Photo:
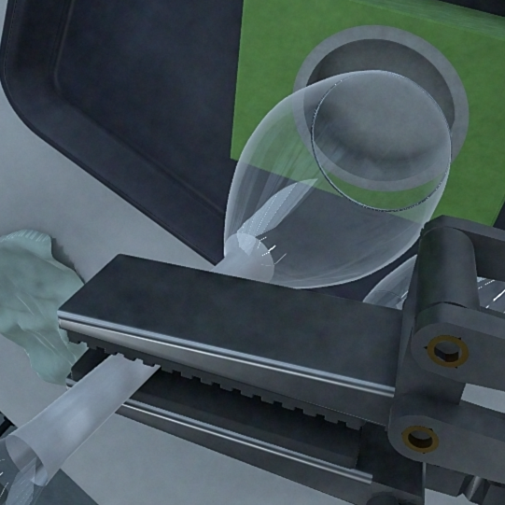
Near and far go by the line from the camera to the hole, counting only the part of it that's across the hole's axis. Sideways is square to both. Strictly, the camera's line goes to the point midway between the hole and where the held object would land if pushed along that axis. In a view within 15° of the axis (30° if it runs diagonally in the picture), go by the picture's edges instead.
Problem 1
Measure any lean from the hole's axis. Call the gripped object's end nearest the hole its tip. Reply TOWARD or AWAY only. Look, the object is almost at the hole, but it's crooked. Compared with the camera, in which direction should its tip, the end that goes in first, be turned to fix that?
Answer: TOWARD

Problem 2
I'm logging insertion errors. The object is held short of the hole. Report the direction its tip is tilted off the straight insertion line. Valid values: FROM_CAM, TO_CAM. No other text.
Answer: FROM_CAM

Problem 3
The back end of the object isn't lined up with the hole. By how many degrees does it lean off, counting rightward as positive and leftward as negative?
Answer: -10°

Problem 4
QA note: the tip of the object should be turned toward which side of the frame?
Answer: Left

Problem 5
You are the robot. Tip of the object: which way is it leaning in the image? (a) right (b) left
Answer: a

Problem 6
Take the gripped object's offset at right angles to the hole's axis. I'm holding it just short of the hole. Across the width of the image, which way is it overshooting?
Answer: To the right.

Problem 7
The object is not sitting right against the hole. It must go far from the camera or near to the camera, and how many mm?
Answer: Near to the camera, by 2.7 mm.
